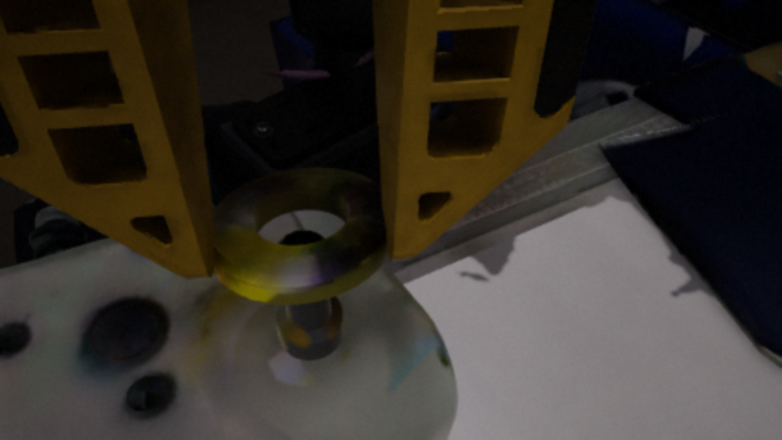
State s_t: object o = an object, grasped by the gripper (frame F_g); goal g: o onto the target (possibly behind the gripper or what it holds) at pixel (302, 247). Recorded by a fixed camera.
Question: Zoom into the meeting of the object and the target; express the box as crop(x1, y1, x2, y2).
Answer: crop(130, 70, 420, 360)
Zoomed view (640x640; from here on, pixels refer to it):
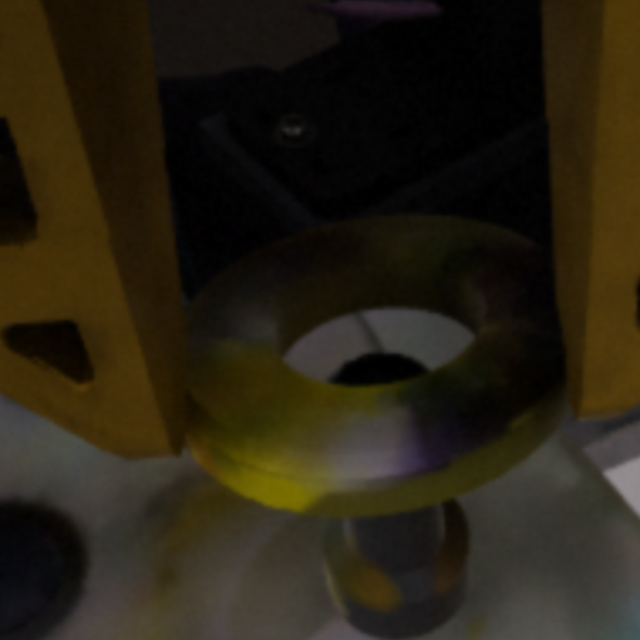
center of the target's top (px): [380, 390]
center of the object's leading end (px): [387, 372]
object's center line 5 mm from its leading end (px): [383, 325]
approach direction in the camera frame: [-0.03, 0.67, 0.74]
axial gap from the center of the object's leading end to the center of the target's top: 9 mm
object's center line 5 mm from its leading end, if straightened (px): [384, 333]
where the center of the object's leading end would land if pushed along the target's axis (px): [393, 435]
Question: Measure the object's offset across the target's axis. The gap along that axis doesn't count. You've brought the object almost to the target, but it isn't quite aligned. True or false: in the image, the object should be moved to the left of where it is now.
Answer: True
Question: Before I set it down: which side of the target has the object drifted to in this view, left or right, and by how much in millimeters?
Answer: Right, 1 millimeter
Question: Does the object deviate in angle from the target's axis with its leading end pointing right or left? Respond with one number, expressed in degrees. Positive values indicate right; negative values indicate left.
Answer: 0
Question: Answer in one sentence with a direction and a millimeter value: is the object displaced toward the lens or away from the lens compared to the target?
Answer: It is displaced 5 mm toward the lens.
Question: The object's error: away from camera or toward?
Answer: Toward the camera.
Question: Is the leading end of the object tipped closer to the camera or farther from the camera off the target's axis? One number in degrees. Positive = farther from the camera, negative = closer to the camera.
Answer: -11
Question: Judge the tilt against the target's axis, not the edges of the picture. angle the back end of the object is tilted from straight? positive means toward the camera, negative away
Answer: -11°
